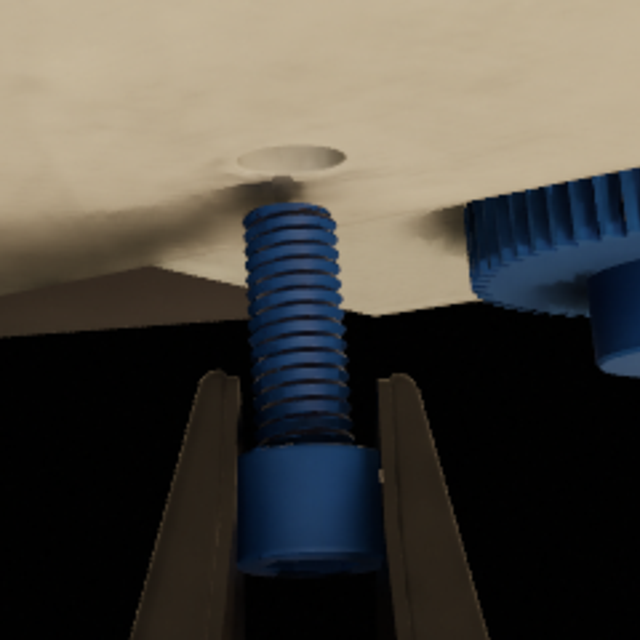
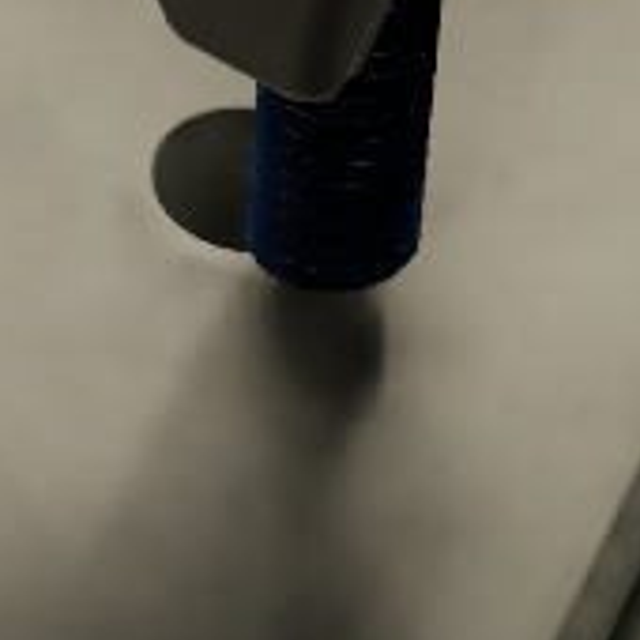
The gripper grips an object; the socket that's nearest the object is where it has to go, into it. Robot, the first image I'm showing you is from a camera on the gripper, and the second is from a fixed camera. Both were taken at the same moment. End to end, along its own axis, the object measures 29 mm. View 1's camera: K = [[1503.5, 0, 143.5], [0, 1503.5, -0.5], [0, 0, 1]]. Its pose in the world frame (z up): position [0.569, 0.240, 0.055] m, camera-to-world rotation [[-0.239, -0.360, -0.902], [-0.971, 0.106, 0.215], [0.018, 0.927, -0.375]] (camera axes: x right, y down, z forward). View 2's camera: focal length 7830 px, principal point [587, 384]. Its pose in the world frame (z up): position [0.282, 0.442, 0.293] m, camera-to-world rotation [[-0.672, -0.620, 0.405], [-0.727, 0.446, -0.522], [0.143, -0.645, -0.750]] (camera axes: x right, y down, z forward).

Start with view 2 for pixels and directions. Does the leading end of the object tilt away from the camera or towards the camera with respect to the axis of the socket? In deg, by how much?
Towards, 6°
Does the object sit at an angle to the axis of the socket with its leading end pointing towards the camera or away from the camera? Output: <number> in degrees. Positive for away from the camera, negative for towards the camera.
-6
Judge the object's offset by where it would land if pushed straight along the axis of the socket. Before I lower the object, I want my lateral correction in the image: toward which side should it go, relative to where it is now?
The left.
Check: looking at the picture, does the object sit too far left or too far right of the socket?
Too far right
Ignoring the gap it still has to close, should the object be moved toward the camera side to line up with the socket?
No
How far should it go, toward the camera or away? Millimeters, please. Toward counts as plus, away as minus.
-5.6 mm
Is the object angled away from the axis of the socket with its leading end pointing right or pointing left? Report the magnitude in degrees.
Right, 4°
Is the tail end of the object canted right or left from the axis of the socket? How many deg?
Left, 4°
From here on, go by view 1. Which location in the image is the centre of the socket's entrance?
[290, 161]
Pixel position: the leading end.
[289, 219]
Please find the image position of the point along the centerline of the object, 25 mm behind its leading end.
[309, 518]
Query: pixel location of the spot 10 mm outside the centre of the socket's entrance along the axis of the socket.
[297, 281]
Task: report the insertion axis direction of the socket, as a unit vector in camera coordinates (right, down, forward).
[-0.02, -0.93, 0.37]
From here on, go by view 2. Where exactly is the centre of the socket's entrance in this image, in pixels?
[248, 178]
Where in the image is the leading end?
[332, 238]
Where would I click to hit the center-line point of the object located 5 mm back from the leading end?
[339, 157]
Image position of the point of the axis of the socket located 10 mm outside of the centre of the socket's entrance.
[272, 34]
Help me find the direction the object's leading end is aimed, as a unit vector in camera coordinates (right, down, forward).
[-0.08, 0.73, 0.68]
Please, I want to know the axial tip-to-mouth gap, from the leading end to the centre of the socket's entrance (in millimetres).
3.2 mm
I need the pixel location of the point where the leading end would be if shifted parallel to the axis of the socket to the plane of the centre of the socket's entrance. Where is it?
[324, 282]
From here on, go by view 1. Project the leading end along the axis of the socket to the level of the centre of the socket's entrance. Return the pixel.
[287, 183]
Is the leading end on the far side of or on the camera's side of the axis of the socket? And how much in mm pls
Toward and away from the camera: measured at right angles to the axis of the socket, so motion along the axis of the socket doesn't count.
Far side, 7.1 mm
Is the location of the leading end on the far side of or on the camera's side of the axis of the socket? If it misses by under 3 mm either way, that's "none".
Far side
